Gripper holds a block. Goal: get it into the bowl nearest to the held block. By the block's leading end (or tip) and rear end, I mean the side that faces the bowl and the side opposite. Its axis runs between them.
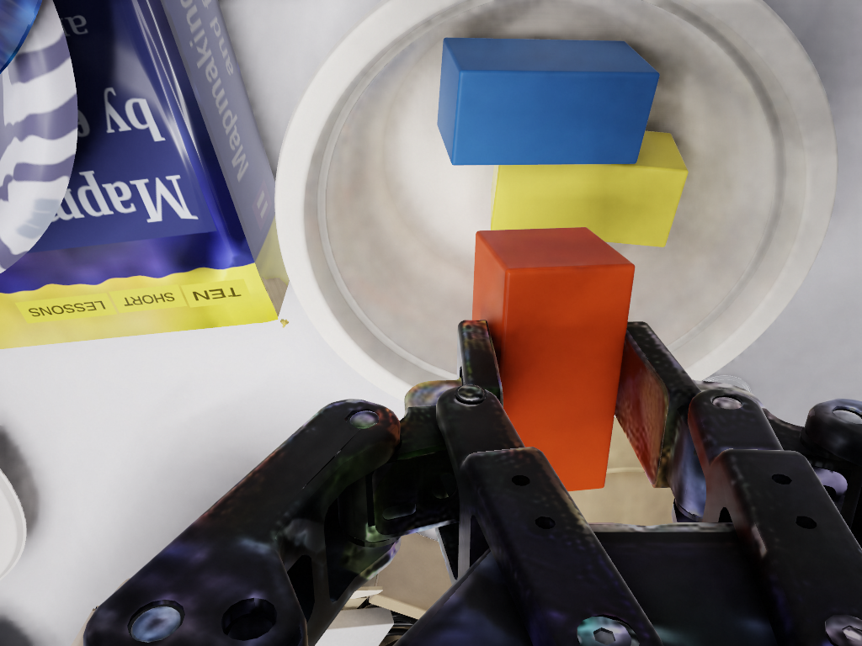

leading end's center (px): (523, 335)
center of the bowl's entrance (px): (548, 237)
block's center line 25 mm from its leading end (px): (554, 380)
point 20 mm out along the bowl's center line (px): (556, 276)
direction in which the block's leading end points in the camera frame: [-0.17, -0.40, 0.90]
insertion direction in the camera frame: [0.03, -0.61, 0.79]
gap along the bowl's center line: 31 mm
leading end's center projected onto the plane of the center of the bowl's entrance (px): (515, 269)
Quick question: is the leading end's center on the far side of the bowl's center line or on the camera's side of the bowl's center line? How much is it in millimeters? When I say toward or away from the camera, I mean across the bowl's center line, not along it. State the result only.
far side, 9 mm
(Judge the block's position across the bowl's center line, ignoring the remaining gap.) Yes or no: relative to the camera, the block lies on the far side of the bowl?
Yes
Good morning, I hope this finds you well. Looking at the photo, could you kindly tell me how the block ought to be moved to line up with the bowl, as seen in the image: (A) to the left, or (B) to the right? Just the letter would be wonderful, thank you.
B
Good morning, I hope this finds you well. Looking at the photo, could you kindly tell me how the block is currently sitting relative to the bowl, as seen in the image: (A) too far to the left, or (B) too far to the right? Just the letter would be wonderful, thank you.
A
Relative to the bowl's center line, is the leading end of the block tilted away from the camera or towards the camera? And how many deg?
away, 11°
